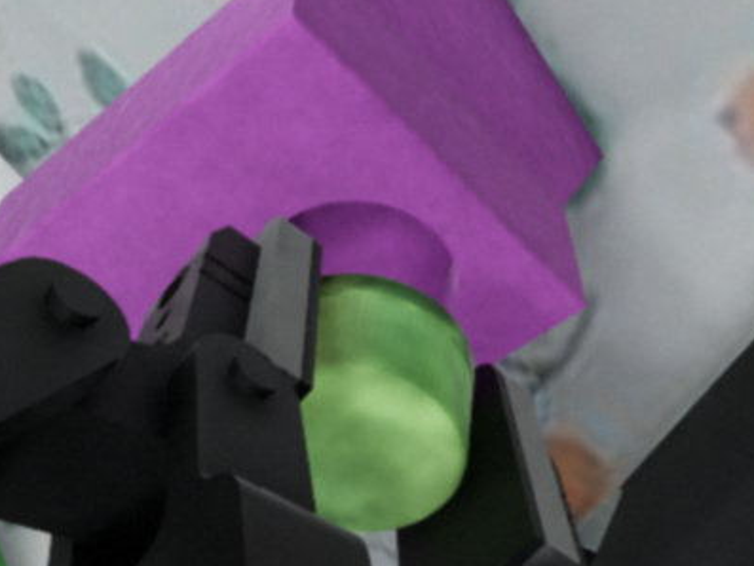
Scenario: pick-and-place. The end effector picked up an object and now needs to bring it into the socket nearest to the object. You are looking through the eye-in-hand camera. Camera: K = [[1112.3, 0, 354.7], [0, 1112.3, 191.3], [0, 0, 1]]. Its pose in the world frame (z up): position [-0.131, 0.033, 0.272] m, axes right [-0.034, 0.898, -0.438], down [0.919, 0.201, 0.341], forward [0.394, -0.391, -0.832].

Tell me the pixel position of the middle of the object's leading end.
(361, 362)
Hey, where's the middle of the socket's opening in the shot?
(354, 285)
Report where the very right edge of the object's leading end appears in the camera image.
(474, 374)
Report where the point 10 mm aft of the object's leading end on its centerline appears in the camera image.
(351, 415)
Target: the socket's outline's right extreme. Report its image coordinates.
(457, 289)
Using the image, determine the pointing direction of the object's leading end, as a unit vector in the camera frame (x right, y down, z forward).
[0.12, -0.54, 0.83]
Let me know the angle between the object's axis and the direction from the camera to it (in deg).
42
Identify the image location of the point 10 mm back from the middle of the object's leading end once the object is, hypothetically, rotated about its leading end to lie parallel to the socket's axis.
(359, 416)
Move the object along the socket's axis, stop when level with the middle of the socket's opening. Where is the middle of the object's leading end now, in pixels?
(365, 221)
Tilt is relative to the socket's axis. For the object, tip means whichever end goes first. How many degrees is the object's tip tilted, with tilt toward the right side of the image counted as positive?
6°
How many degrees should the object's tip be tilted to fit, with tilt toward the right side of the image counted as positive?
-6°
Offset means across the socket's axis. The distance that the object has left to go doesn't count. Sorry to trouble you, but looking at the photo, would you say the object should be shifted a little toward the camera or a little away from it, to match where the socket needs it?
away
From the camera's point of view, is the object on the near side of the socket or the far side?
The near side.
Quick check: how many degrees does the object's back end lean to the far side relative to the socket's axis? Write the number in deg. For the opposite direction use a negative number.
-1
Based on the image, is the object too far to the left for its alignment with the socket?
No
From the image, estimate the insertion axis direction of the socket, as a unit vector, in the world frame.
[-0.18, -0.41, -0.89]
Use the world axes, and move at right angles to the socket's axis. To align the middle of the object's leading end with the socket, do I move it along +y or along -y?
-y
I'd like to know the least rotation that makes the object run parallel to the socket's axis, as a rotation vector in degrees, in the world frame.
[-6, 1, 1]
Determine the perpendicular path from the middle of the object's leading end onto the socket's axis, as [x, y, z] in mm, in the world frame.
[12.8, -2.2, -1.6]
